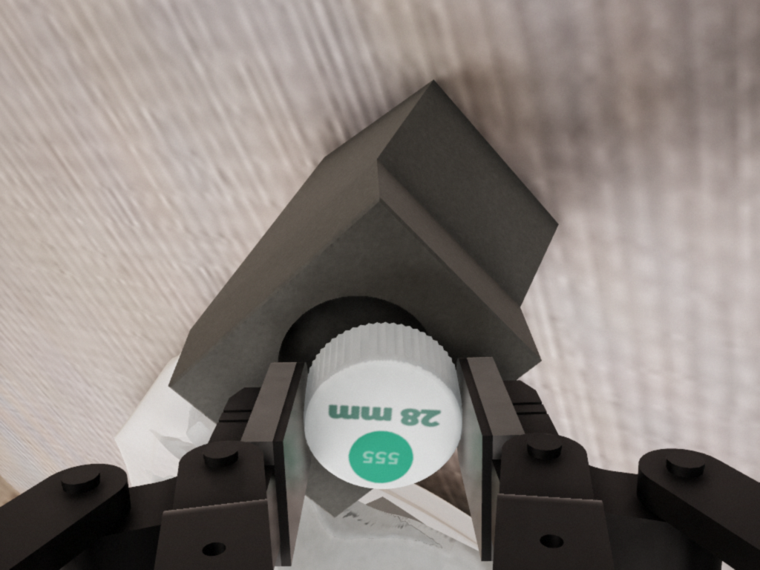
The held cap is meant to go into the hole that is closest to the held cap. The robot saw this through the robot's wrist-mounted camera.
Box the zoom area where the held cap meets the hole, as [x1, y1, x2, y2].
[150, 210, 510, 570]
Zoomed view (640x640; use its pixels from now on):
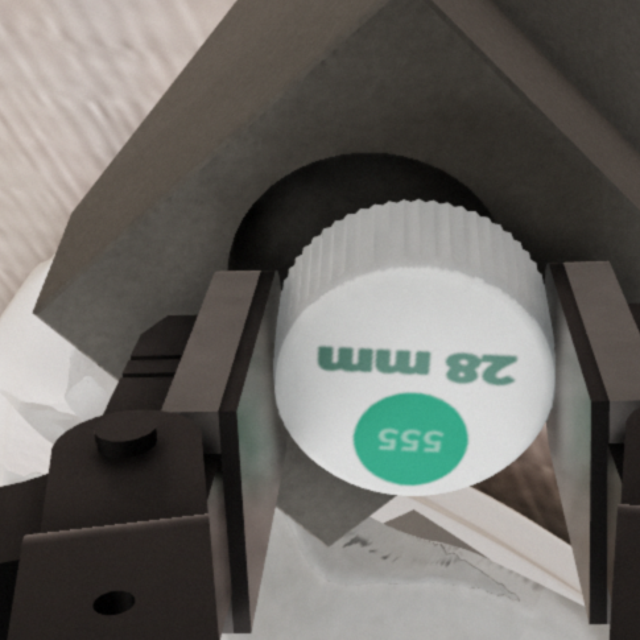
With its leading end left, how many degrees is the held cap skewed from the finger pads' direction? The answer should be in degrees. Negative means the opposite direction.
0
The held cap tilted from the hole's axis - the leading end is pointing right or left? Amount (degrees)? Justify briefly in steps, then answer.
Leading end at [413, 318]
10 mm back along its center line: [415, 368]
If it were straight, that would be at [416, 369]
The difference has a component of 1.1 px left
At about 9.31 px/mm, that's 1.1 / 9.31 = 0.1 mm
Its back end leans asin(0.1 / 10) = 1° that way, so its leading end points right
=> Right, 1°
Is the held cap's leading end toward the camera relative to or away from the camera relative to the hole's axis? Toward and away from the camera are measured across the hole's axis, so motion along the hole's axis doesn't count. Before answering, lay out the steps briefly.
Leading end at [413, 318], hole at [368, 279]
Gap along the axis ≈ 4.2 mm
Pushed straight in, it lands at [412, 298]
Its miss has a component of 20.4 px away from the camera
Scale that way ≈ 7.38 px/mm
Offset = 20.4 / 7.38 = 2.8 mm
=> Away
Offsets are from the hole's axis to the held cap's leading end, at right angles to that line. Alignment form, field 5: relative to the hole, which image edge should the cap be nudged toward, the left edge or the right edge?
Left edge
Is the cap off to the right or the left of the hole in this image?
The right
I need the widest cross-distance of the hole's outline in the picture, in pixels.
281 px
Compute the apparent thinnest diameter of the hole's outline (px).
241 px
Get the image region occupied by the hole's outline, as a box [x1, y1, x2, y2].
[227, 153, 508, 395]
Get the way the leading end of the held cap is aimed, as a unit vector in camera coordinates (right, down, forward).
[-0.01, -0.43, 0.90]
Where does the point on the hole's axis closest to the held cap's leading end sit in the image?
[368, 298]
